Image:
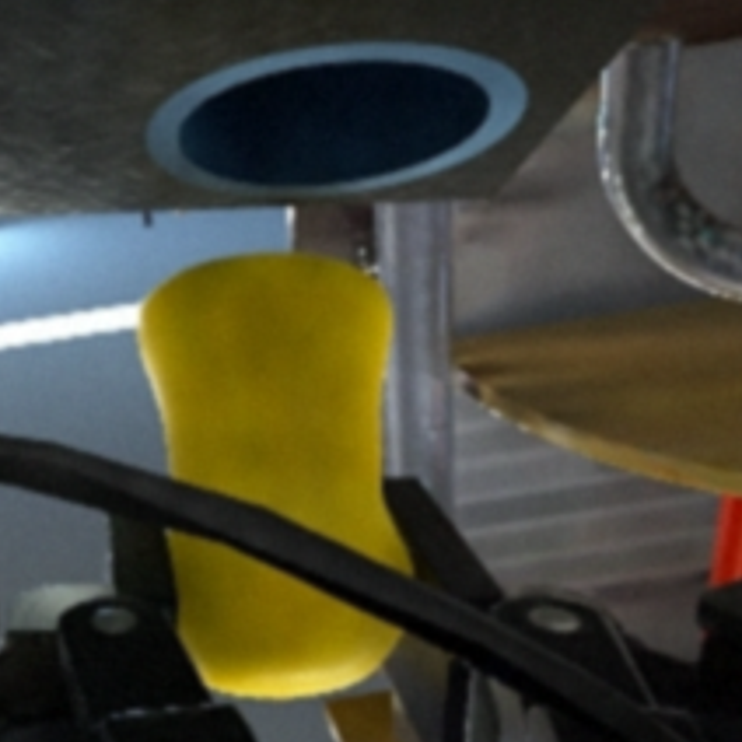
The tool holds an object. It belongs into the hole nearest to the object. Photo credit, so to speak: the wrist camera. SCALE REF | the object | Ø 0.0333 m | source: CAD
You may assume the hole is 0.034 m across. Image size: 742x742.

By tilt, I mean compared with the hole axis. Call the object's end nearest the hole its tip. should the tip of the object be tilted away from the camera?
no
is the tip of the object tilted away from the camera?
yes
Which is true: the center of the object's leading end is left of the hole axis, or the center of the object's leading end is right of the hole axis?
Left
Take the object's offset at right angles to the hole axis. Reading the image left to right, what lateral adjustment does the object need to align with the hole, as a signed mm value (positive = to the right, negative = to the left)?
+10 mm
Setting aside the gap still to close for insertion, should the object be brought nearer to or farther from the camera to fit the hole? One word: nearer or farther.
nearer
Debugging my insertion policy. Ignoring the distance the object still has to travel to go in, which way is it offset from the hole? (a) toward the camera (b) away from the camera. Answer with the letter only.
b
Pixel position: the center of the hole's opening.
[328, 130]
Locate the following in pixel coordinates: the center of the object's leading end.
[259, 303]
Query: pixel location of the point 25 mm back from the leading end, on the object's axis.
[272, 480]
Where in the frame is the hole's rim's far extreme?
[327, 184]
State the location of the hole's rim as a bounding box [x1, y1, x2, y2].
[178, 60, 489, 186]
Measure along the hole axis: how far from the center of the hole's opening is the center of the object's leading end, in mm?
11 mm
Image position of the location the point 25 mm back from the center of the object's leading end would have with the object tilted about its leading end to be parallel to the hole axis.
[270, 487]
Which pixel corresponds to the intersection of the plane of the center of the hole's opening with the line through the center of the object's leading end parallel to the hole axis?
[254, 223]
